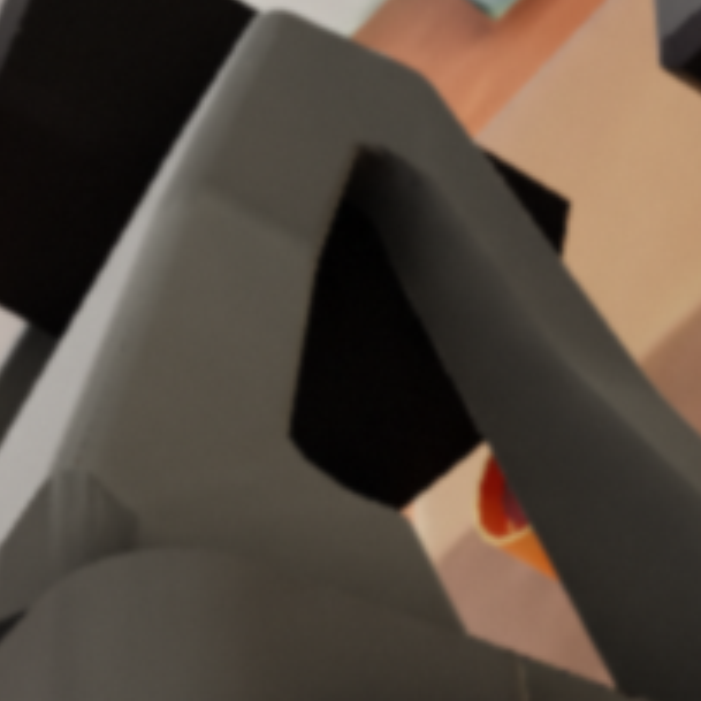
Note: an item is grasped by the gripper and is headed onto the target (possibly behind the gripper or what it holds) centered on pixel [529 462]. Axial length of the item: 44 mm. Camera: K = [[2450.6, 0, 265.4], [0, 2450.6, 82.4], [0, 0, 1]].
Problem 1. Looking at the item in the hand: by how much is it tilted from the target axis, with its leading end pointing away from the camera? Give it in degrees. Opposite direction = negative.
-5

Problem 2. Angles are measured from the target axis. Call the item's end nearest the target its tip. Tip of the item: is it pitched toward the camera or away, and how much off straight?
Toward, 5°

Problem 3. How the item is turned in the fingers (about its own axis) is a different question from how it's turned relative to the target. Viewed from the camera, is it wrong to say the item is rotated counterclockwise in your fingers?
Yes

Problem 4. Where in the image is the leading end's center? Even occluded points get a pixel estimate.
[473, 358]

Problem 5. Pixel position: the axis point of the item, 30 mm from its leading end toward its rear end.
[125, 154]

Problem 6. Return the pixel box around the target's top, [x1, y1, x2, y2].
[473, 382, 587, 543]

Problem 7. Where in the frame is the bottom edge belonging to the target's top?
[484, 540]

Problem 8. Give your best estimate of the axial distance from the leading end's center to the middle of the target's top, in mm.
8.0 mm

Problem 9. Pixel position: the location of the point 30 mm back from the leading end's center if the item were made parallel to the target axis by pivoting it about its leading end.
[133, 157]

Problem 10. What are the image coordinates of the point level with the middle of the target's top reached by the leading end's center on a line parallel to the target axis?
[558, 408]
